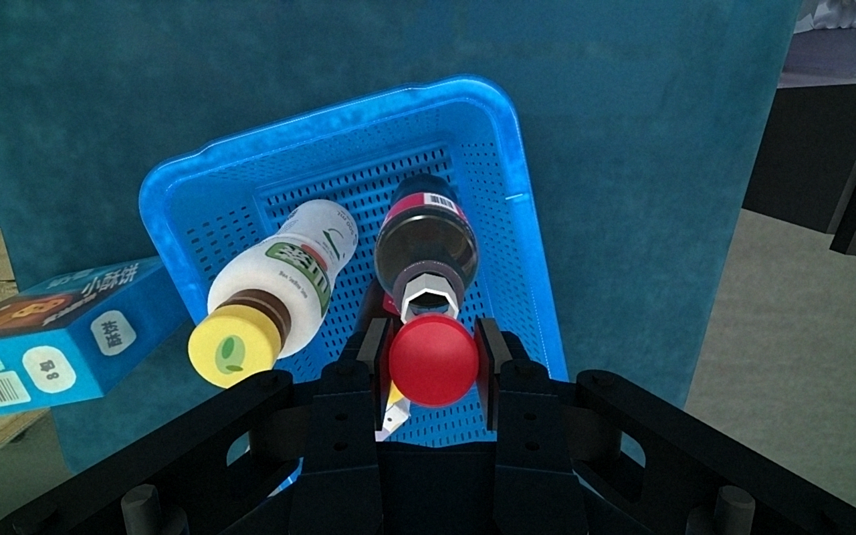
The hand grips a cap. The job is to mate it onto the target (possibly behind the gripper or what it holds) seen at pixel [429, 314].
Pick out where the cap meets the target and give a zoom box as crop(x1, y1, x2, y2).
crop(340, 230, 520, 410)
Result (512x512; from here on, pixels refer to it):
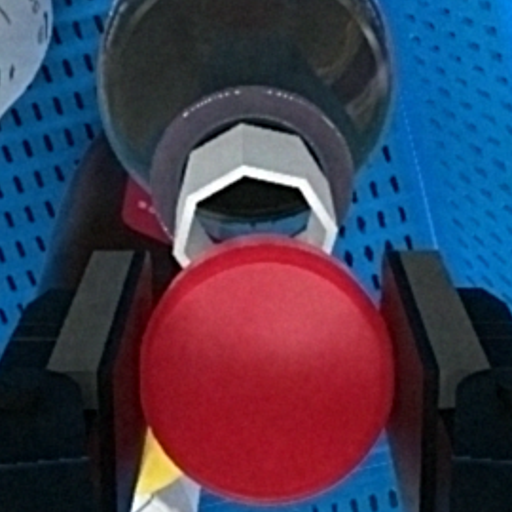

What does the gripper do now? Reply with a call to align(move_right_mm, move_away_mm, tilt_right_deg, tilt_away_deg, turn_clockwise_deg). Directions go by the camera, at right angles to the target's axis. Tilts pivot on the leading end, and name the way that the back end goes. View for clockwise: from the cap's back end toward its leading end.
align(-0.5, -2.8, 0, 22, 0)

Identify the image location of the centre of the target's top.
[255, 241]

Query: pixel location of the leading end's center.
[265, 349]

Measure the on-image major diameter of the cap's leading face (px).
231 px

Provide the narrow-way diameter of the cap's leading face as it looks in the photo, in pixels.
227 px

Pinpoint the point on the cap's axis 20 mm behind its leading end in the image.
[266, 376]

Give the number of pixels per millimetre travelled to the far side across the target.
6.0

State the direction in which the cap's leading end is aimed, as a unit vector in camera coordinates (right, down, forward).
[0.00, 0.04, 1.00]

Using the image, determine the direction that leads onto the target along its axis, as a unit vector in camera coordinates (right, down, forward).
[-0.02, -0.34, 0.94]

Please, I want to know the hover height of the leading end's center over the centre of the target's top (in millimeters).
26.7 mm

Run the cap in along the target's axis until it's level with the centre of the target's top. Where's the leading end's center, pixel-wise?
[259, 257]

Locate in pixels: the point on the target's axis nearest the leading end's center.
[260, 331]
